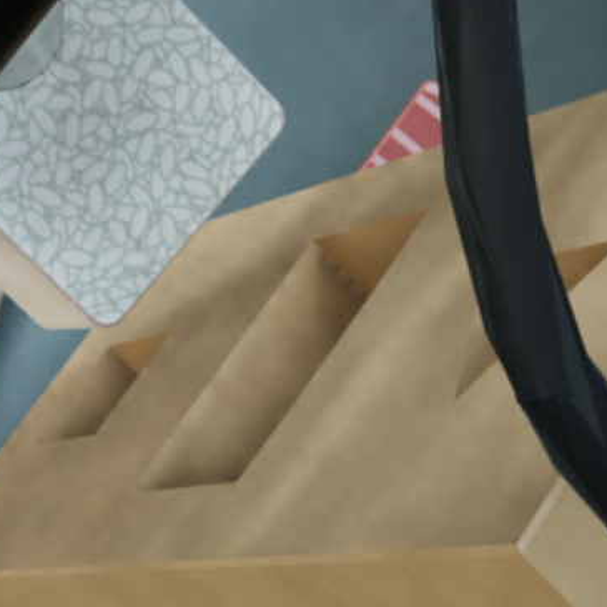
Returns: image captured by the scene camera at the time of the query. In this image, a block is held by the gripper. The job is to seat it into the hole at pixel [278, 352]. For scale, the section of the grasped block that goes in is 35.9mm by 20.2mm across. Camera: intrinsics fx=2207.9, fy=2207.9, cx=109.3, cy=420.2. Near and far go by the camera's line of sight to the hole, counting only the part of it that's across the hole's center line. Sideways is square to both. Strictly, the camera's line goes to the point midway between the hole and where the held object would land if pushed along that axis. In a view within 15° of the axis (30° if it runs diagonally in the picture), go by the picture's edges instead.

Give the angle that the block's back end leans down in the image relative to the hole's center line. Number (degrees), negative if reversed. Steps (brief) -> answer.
Leading end at (172, 231)
20 mm back along its center line: (57, 117)
If it were straight, that would be at (57, 117)
The difference has a component of 0.1 px up in the image
At about 8.35 px/mm, that's 0.1 / 8.35 = 0.0 mm
Its back end leans asin(0.0 / 20) = 0° that way
Final answer: 0

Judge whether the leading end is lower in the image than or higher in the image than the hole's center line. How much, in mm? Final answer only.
higher, 1.4 mm

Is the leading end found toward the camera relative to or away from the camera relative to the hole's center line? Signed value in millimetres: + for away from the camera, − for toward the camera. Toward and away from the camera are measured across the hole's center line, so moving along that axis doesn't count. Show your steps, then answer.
Leading end at (172, 231), hole at (278, 352)
Gap along the axis ≈ 15.1 mm
Pushed straight in, it lands at (255, 313)
Its miss has a component of 43.5 px away from the camera
Scale that way ≈ 2.63 px/mm
Offset = 43.5 / 2.63 = 16.5 mm
Final answer: 16.5

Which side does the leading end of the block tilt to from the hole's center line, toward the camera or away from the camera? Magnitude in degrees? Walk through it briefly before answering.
If it were straight, the block would be seen about 75° from end-on
It's seen about 76° from end-on
Its back end leans 76 - 75 = 1° away from the camera, so its leading end points toward the camera
Final answer: toward, 1°

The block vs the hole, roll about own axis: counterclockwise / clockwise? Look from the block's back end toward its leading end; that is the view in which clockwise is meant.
clockwise

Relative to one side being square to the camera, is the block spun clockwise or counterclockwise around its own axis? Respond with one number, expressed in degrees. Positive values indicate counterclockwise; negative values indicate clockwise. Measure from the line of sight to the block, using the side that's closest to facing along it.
18

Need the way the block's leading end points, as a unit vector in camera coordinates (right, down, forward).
[0.70, 0.66, 0.28]

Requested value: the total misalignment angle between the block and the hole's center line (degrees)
1°
